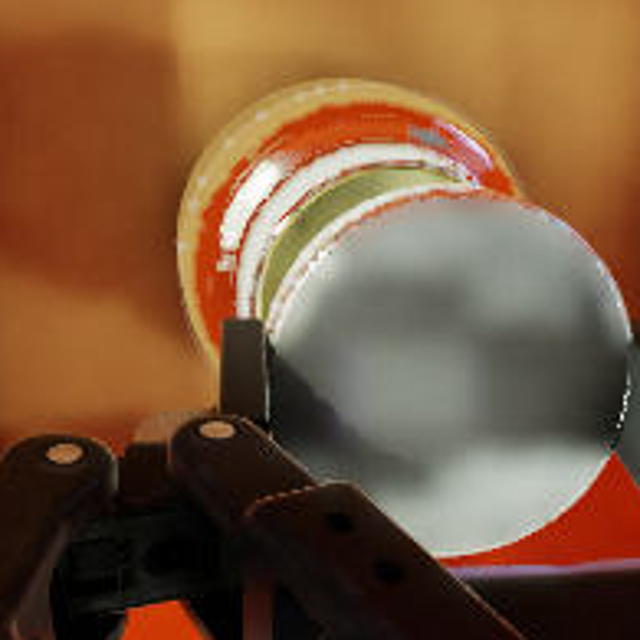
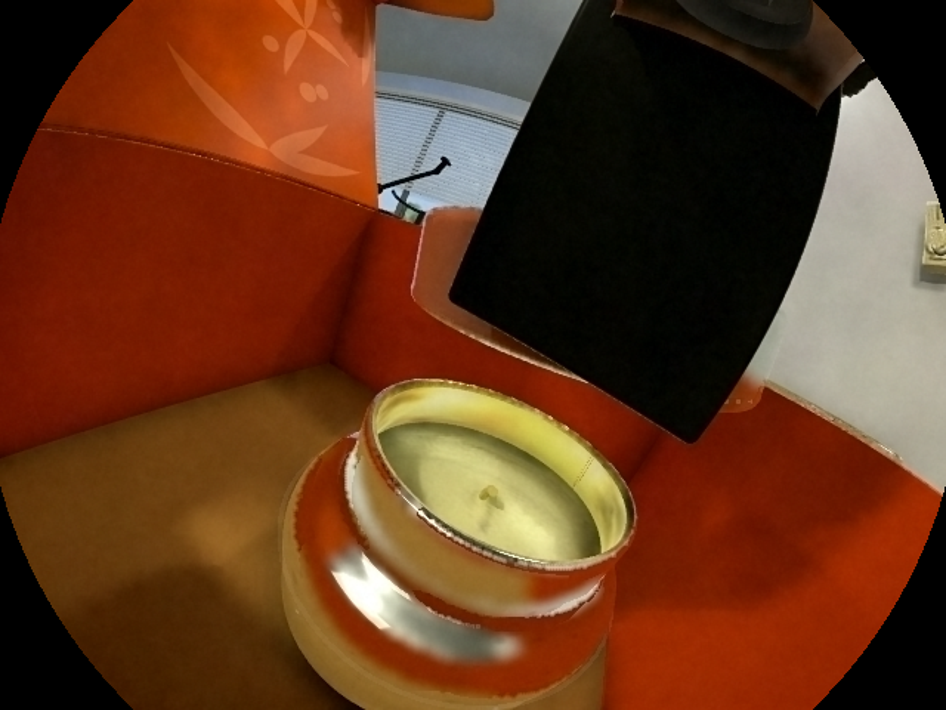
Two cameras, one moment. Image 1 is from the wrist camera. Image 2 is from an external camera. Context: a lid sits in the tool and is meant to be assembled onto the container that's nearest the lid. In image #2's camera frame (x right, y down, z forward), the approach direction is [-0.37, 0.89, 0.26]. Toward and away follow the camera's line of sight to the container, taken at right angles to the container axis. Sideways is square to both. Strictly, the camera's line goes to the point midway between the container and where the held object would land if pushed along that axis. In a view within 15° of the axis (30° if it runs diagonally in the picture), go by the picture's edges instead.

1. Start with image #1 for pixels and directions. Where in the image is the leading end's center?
[442, 364]
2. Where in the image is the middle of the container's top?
[395, 303]
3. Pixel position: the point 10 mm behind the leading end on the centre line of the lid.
[453, 377]
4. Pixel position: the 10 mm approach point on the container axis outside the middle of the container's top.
[408, 318]
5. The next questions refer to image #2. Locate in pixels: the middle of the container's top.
[513, 449]
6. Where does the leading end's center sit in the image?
[591, 324]
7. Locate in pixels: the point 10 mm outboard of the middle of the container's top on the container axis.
[535, 407]
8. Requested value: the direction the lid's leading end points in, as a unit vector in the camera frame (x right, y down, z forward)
[-0.20, 0.92, 0.34]
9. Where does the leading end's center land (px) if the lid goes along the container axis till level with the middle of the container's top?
[526, 453]
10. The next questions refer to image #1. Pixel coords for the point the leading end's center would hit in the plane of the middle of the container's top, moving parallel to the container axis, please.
[400, 314]
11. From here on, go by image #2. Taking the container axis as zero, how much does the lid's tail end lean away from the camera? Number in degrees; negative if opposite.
-7
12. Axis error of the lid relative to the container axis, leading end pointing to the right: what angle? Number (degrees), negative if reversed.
8
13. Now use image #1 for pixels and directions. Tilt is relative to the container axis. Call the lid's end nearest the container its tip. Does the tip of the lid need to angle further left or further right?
Further left
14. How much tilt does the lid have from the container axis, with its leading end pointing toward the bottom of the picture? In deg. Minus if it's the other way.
8
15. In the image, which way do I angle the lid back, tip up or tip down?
Tip up
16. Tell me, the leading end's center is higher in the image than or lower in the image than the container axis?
Lower
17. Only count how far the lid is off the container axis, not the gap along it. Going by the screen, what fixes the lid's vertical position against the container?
Bring it higher
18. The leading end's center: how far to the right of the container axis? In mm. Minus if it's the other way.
1.2
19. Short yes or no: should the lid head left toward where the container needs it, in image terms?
Yes
